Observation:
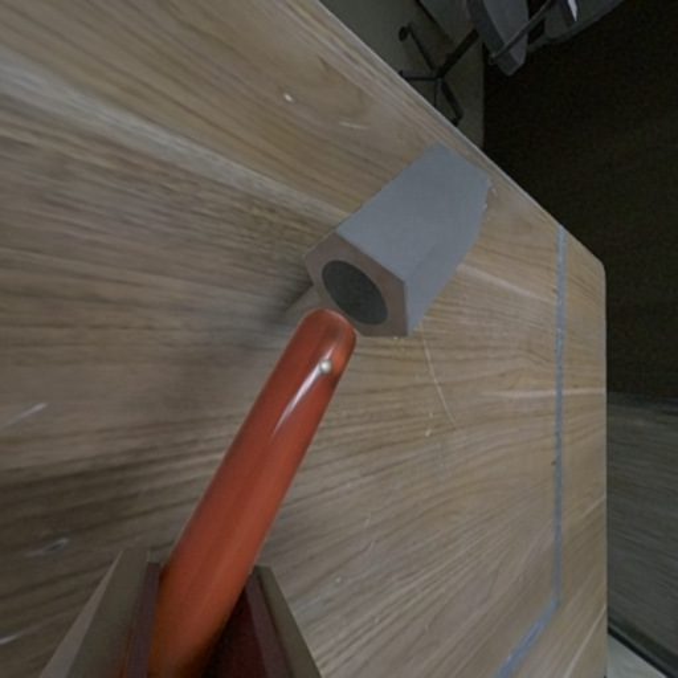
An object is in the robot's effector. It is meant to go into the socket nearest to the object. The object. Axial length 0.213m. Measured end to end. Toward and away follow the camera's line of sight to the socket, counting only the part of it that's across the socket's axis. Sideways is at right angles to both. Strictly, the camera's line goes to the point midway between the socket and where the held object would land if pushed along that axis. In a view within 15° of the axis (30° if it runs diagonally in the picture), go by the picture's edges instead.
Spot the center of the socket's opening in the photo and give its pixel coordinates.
[352, 295]

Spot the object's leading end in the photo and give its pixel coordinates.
[336, 316]

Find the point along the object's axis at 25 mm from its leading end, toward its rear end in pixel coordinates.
[288, 411]

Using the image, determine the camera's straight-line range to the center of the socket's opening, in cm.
5.8 cm

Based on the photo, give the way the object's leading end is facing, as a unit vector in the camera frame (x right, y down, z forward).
[0.40, -0.83, 0.38]

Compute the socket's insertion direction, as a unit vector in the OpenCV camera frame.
[0.60, -0.71, 0.37]

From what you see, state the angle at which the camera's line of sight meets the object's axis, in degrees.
63

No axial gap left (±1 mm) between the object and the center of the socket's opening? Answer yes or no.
No

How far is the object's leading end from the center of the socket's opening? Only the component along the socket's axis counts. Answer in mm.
6.2 mm

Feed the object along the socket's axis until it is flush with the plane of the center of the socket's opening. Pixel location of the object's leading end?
[351, 300]

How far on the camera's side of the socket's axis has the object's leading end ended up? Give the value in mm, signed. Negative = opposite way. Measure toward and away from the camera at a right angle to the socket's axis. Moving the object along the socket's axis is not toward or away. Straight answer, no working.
-2.4

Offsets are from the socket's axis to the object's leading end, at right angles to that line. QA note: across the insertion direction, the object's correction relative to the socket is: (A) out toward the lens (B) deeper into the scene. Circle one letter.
A

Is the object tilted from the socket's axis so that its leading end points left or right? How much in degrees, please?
14 degrees left

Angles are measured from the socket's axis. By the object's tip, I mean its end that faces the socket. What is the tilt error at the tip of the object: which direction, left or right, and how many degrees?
Left, 14°
